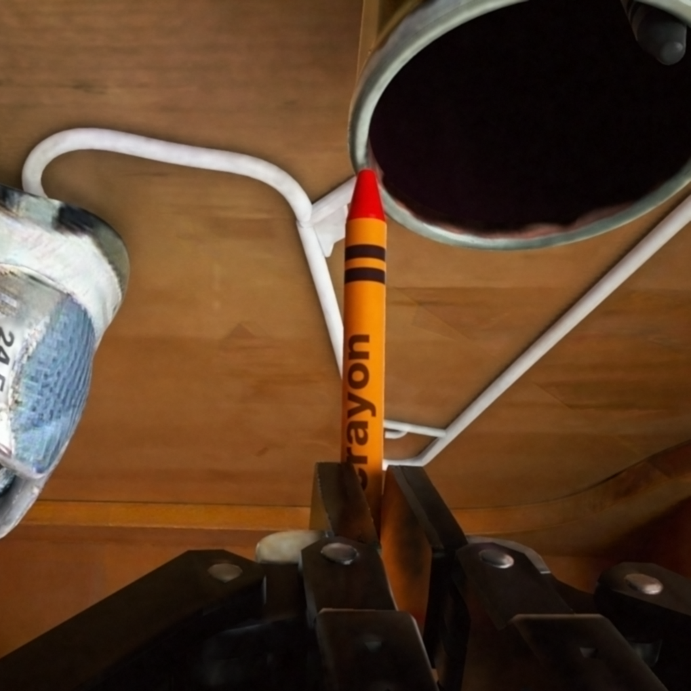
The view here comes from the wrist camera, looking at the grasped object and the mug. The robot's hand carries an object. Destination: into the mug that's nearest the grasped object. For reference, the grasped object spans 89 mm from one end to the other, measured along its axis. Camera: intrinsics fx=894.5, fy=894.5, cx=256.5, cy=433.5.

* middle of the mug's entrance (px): (534, 141)
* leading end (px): (366, 170)
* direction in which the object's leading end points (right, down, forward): [0.03, -0.99, 0.10]
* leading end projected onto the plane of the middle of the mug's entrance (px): (366, 146)
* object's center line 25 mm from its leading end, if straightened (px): (365, 274)
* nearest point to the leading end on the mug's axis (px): (536, 166)
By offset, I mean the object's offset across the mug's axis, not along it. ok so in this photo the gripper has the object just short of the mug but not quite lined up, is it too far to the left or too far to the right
too far to the left
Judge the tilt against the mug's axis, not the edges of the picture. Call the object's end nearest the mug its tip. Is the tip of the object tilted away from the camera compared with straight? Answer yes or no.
no
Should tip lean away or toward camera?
away
